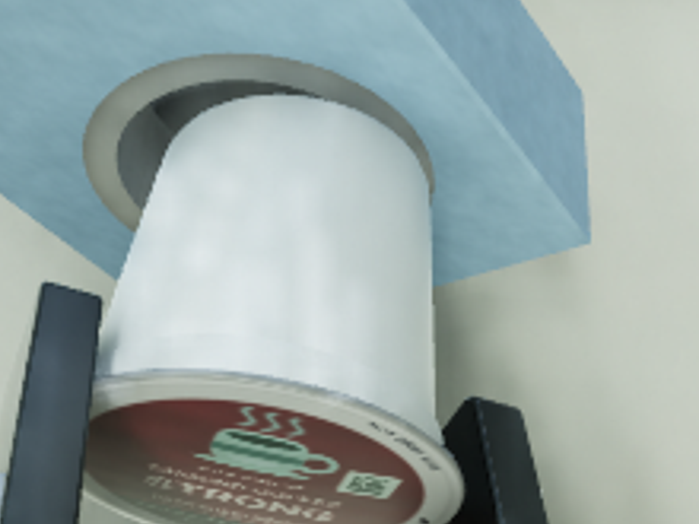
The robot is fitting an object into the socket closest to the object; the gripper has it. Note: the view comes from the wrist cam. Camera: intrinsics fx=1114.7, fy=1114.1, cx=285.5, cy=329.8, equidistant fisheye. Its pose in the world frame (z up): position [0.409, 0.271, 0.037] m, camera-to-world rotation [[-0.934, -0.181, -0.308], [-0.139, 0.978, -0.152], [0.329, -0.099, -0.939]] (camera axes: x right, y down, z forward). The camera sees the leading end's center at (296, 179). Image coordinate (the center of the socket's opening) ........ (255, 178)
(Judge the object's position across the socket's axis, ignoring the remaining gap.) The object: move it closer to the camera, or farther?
Farther

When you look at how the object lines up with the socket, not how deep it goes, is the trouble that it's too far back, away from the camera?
No

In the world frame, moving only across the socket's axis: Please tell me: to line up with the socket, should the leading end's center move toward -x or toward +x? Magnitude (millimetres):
4.6 mm +x

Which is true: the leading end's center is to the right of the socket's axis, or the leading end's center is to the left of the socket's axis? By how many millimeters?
5.5 mm right

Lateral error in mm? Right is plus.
5.5 mm

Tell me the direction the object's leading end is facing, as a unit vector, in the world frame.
[-0.13, -0.93, -0.34]

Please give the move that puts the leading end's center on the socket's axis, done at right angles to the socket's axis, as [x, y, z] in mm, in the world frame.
[4.6, 1.0, -4.1]

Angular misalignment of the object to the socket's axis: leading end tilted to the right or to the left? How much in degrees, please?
1° right

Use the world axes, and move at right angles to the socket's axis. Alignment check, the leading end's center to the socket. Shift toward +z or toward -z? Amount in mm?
4.1 mm -z
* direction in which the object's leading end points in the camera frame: [0.14, -0.85, 0.50]
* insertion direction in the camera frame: [0.12, -0.85, 0.51]
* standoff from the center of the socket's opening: 1.2 mm
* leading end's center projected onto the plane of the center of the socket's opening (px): (297, 172)
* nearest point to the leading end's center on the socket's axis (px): (254, 185)
